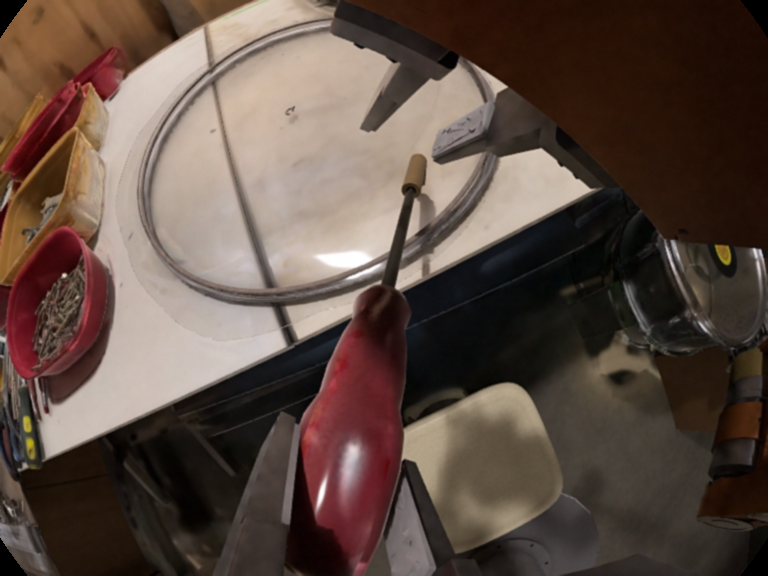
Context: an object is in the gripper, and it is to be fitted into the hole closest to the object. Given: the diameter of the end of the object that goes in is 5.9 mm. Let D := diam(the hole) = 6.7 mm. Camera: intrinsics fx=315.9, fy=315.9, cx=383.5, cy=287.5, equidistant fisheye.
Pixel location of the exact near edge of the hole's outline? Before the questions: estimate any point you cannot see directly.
[412, 186]
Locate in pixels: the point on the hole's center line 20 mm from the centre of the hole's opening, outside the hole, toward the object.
[406, 210]
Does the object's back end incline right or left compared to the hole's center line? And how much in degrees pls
0°
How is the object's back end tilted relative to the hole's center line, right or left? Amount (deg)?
0°
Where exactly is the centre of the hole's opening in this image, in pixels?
[410, 191]
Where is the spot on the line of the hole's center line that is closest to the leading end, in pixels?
[410, 191]
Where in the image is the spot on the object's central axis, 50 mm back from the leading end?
[400, 235]
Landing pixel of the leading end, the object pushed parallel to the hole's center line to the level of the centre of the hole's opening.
[411, 188]
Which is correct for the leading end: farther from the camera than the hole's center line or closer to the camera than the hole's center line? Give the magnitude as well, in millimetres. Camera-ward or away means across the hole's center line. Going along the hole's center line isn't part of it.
Closer, 2.0 mm
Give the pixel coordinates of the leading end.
[411, 189]
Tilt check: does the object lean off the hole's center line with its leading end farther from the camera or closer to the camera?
Farther
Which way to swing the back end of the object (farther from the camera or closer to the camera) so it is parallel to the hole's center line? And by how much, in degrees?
Farther, 7°
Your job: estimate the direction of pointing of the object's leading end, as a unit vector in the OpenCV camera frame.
[0.18, -0.70, 0.69]
